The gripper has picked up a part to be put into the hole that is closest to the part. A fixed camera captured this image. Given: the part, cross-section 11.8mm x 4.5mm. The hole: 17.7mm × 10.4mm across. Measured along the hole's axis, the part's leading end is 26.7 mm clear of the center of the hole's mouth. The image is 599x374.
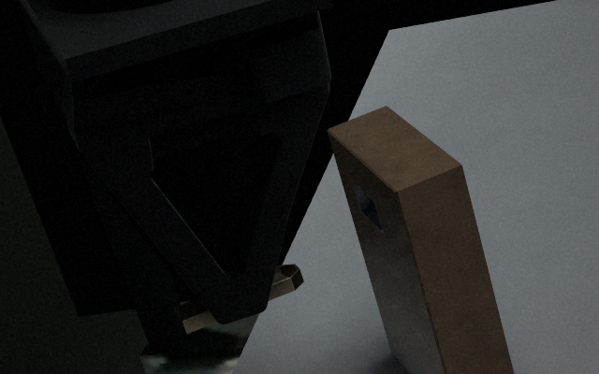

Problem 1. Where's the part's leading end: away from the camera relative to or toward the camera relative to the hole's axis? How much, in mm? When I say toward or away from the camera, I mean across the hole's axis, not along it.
Toward, 1 mm
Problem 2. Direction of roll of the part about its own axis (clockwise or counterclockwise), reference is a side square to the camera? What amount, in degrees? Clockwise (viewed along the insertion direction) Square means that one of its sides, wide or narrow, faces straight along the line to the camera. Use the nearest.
Clockwise, 23 degrees
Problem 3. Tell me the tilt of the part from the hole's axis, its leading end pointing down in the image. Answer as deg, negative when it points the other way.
1
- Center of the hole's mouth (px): (367, 206)
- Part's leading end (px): (299, 272)
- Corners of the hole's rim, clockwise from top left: (352, 181), (374, 201), (382, 232), (361, 210)
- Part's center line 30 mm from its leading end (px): (204, 311)
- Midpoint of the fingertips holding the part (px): (231, 309)
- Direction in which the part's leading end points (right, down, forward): [0.92, -0.36, 0.18]
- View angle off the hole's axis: 77 degrees
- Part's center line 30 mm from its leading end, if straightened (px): (205, 312)
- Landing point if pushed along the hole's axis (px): (381, 238)
